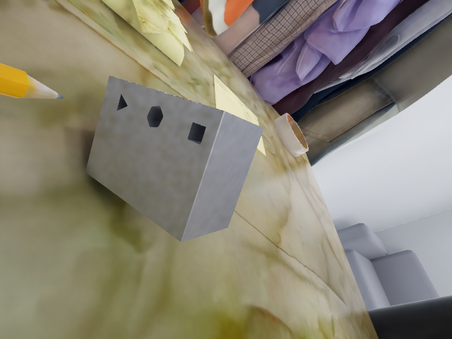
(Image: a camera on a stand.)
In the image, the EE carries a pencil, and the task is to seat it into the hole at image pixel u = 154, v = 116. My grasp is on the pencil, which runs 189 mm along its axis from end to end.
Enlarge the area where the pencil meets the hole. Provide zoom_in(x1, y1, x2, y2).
zoom_in(0, 0, 220, 220)
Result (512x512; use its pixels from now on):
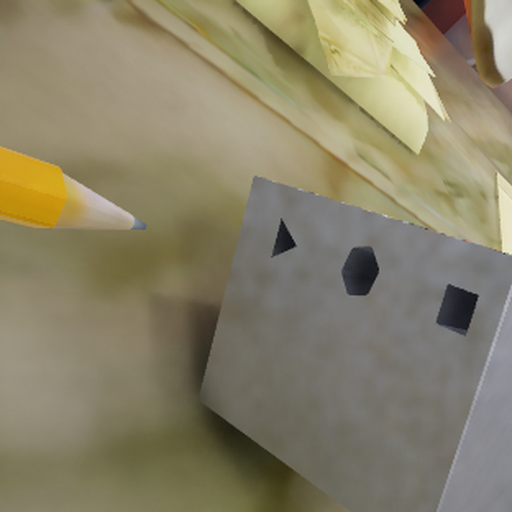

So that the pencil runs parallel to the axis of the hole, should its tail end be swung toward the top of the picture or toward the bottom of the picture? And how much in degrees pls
Down, 2.4°

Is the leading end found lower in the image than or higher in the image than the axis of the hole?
Lower

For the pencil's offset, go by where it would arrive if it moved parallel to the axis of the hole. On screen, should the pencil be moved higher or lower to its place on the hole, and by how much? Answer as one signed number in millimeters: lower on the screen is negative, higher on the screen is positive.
+2 mm

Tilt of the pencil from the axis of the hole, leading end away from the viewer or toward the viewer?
Away

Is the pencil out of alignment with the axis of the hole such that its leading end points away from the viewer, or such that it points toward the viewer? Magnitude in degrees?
Away, 7.7°

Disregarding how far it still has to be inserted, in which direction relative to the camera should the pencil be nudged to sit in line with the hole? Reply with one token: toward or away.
toward

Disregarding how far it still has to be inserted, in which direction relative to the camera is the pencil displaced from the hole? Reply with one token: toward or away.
away
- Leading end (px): (144, 226)
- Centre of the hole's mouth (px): (359, 271)
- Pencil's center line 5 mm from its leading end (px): (104, 214)
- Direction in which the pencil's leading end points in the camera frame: [0.40, 0.03, 0.91]
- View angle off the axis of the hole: 49.4°
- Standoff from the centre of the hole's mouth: 28 mm
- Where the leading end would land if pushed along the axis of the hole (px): (320, 271)
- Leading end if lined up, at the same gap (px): (184, 222)
